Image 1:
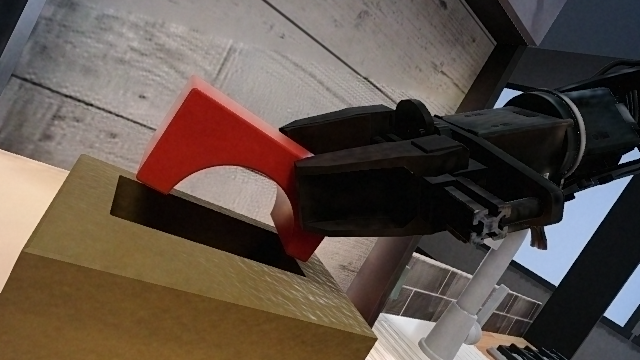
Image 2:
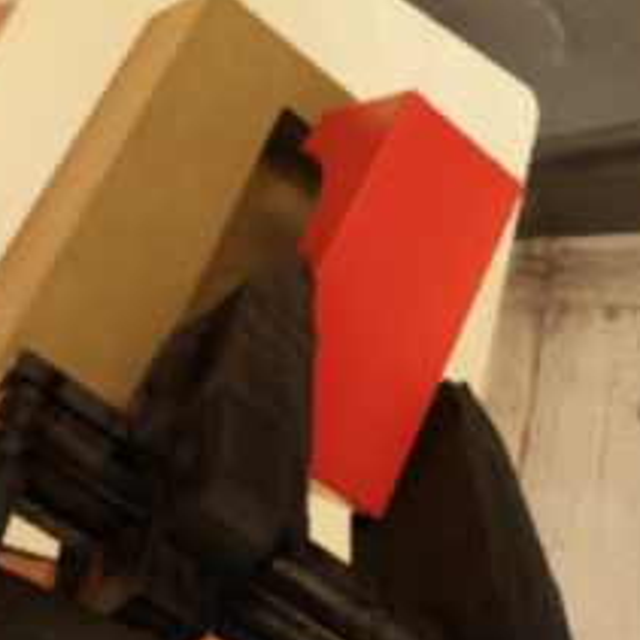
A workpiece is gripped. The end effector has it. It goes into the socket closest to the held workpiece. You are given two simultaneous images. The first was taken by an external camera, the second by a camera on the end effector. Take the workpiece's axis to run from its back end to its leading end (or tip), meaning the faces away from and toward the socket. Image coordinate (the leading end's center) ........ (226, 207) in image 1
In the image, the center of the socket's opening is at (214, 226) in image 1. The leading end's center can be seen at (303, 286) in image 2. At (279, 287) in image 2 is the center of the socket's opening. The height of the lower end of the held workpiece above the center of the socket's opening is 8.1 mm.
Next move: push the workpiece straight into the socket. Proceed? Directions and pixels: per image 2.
Not yet. Swing the workpiece's back end 2° up in the image and 6° away from the camera, pivoting on its leading end. Turn it 3° counterclockwise, as seen from its back end. Then guide it straight in.

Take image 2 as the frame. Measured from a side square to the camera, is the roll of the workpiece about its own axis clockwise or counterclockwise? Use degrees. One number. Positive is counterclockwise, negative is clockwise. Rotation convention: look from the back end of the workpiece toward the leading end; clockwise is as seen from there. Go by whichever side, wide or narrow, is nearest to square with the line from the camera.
-29
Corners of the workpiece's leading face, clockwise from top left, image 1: (144, 148), (286, 224), (306, 264), (133, 180)
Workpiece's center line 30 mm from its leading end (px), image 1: (277, 134)
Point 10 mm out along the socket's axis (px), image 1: (228, 201)
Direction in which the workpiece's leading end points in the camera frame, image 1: [-0.59, 0.80, 0.13]
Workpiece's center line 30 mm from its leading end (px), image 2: (398, 291)
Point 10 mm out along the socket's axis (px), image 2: (310, 286)
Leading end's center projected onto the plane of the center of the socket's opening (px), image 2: (277, 287)
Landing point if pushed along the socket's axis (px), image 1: (215, 227)
